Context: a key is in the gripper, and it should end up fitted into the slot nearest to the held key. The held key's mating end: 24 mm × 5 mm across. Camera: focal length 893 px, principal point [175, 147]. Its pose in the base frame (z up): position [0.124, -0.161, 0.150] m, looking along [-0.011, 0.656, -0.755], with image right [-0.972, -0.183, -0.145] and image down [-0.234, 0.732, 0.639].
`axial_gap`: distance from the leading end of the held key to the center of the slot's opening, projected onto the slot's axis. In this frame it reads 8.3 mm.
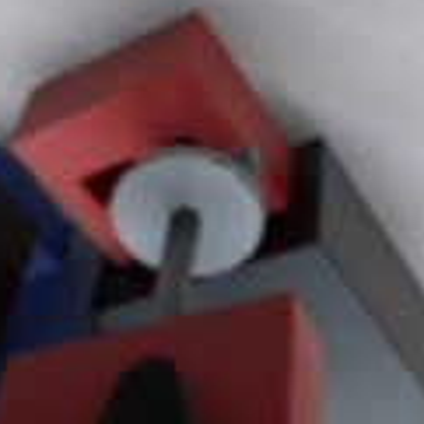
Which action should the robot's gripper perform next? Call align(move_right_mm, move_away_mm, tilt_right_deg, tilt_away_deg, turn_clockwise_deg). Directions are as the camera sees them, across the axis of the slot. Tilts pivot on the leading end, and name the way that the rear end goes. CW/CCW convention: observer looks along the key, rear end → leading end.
align(-9.3, 11.9, 0, 6, -7)
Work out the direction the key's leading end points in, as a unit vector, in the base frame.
[-0.01, 0.10, -1.00]
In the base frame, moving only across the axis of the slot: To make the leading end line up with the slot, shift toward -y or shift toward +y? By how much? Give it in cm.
1.20 cm +y
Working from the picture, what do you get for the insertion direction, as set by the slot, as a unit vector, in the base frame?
[0.00, 0.00, -1.00]
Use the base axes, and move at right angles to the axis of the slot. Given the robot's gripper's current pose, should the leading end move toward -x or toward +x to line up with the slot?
+x
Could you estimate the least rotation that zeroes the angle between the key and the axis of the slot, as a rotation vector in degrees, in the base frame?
[-6, -1, 0]
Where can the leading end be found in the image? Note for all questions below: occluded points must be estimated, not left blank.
[196, 167]
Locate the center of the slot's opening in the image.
[144, 172]
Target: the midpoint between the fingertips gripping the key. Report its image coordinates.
[167, 384]
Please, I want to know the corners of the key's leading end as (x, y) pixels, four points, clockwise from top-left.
[132, 174], [252, 139], [261, 159], [143, 193]
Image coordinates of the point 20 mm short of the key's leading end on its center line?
[181, 238]
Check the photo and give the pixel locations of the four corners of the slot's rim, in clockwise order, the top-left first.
[78, 181], [191, 135], [212, 163], [100, 206]
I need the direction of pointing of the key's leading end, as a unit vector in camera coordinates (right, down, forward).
[0.14, -0.56, 0.82]
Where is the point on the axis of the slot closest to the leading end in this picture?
[136, 201]
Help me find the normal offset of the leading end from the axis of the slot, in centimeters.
1.51
